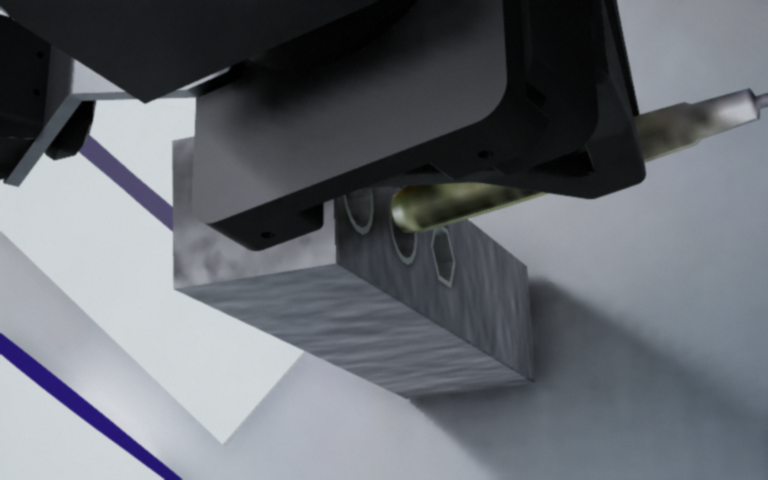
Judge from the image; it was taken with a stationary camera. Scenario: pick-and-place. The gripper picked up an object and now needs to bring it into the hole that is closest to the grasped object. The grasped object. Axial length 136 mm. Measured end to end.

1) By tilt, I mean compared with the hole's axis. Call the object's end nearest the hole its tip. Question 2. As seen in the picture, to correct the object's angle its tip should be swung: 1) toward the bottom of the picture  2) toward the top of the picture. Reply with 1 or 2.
2
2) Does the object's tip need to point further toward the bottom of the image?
No
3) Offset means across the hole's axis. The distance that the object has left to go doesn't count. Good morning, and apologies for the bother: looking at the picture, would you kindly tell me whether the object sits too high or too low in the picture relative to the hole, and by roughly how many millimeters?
Too high, by 2.8 mm
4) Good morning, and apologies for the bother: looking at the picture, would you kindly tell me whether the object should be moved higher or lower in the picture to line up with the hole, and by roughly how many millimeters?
Lower, by 2.8 mm
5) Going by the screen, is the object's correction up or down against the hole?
The correction is down on the screen.
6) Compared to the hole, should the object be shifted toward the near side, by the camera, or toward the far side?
Toward the far side, 6.9 mm.
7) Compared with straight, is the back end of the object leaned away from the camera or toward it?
Toward the camera
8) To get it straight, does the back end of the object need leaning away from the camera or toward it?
Away from the camera
